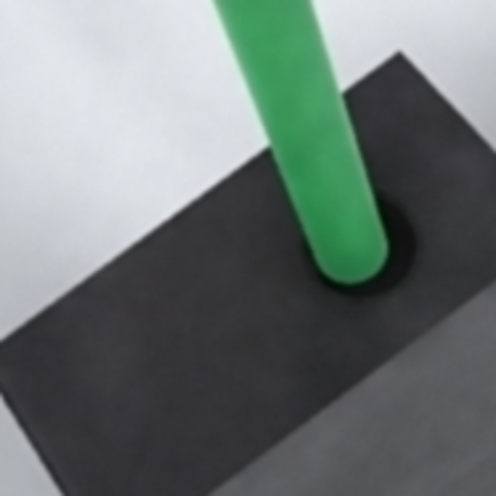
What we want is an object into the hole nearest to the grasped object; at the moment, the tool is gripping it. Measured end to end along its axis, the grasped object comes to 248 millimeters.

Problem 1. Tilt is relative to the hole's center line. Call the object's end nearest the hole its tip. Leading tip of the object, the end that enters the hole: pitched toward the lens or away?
Toward the lens
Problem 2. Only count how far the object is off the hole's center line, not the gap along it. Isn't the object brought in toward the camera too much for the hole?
Yes
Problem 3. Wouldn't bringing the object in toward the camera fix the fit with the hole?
No
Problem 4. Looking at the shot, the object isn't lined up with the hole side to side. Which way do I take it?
Right
